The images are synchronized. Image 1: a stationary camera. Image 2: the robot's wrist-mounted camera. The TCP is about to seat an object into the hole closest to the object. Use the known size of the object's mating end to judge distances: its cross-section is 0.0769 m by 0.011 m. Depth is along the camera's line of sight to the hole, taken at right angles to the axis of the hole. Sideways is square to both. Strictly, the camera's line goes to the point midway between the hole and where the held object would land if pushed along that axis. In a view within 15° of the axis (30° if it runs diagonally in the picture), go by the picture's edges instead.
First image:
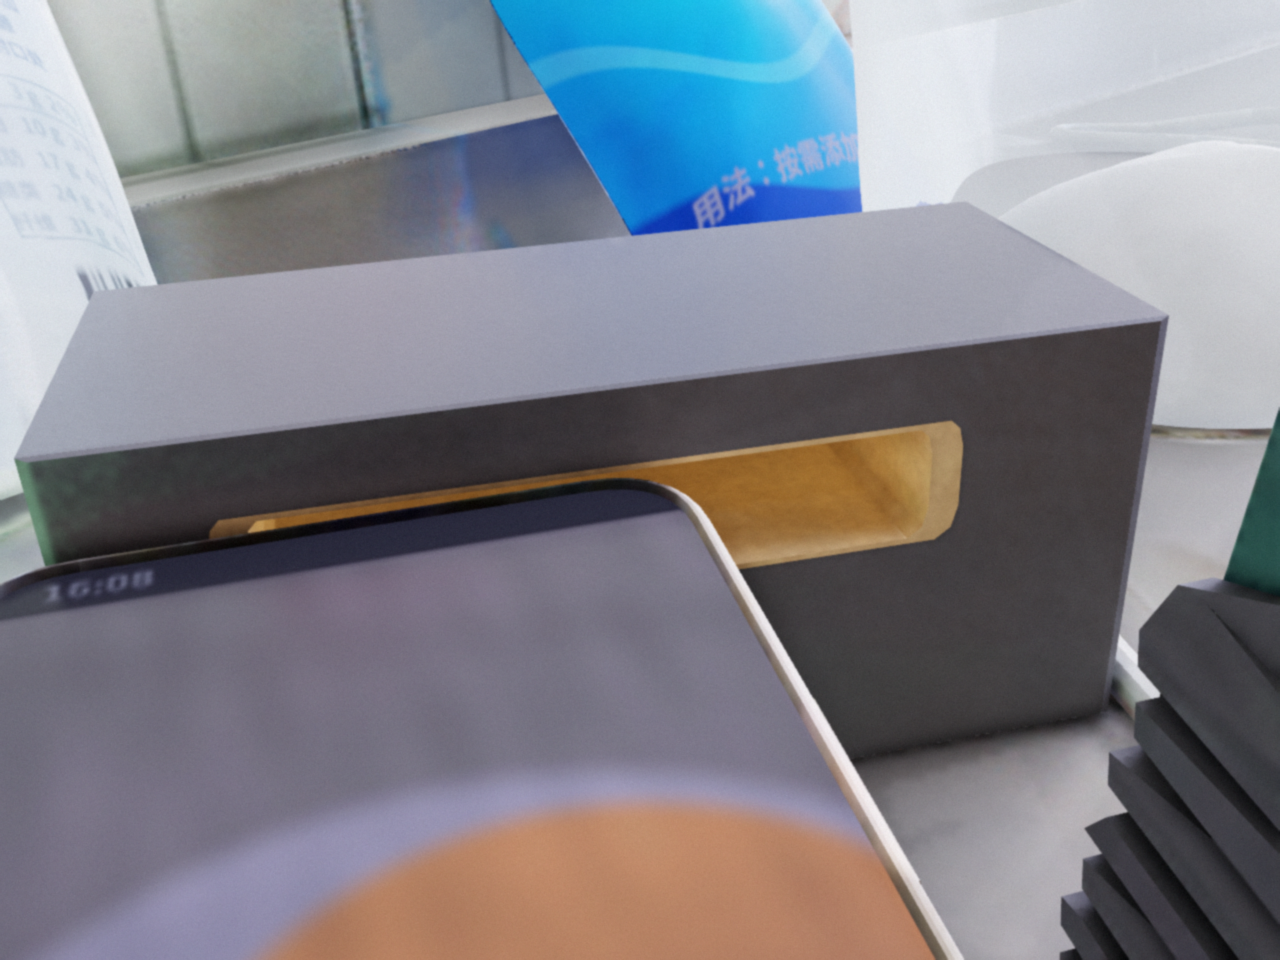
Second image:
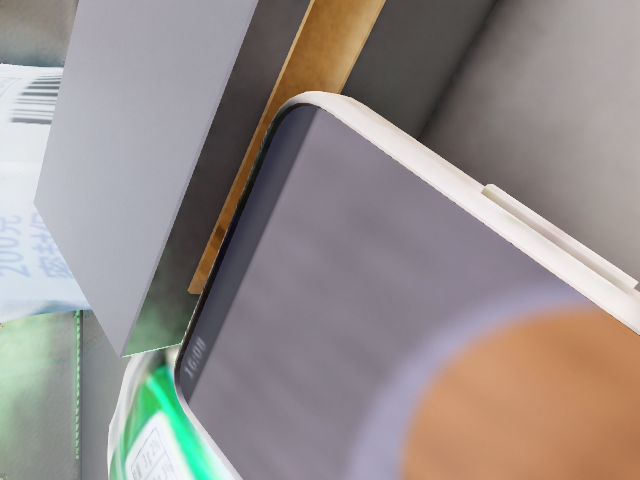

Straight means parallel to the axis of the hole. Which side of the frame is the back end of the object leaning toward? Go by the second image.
Right
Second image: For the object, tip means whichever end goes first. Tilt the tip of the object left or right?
Right
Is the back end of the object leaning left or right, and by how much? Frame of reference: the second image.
Right, 4.5°
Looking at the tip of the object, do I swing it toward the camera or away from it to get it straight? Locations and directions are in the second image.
Away
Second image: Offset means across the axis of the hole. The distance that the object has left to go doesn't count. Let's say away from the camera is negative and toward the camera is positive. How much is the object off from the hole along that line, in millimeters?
-13.3 mm
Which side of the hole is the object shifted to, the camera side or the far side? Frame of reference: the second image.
The far side, 13.3 mm.
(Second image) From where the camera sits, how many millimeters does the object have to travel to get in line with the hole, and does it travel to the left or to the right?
26.6 mm, to the right
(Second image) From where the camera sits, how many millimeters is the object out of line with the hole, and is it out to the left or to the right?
26.6 mm, to the left
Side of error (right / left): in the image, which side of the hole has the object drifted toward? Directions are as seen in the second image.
Left
